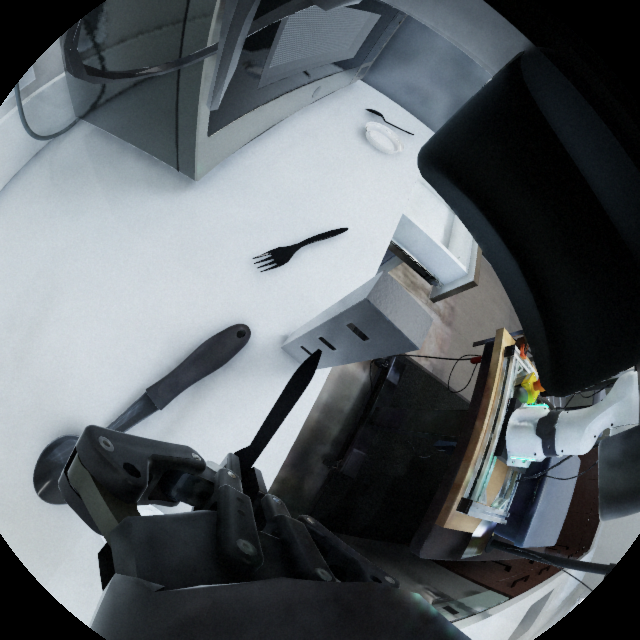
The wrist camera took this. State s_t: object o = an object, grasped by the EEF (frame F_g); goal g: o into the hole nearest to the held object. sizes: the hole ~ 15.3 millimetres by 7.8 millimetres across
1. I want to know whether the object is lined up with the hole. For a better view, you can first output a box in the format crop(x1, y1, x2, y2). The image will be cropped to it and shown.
crop(260, 310, 360, 410)
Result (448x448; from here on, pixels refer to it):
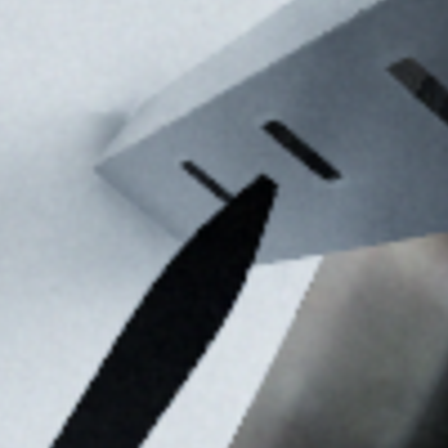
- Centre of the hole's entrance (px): x=301, y=151
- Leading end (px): x=268, y=180
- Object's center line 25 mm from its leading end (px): x=197, y=292
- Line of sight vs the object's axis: 59°
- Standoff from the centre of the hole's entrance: 5.1 mm
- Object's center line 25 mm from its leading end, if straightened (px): x=185, y=296
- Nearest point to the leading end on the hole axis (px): x=285, y=175
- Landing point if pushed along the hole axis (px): x=284, y=158
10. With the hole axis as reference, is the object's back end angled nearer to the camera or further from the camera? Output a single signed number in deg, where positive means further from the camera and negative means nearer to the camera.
-12
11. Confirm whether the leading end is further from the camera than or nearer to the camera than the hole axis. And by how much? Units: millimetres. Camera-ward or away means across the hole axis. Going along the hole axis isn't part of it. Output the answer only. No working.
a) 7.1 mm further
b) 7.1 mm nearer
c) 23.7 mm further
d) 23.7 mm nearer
a
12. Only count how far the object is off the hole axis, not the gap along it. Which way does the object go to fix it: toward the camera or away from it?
Toward the camera, 7.1 mm.
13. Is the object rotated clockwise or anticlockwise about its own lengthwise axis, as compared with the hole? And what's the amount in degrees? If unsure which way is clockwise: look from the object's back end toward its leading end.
Hard to tell from this view: probably between 13° clockwise and 23° anticlockwise. I'd look again from closer, or from another side.
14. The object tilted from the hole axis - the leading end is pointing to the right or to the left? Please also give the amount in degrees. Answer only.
3° left
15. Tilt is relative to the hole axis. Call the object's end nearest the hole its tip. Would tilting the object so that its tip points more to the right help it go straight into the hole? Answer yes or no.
yes
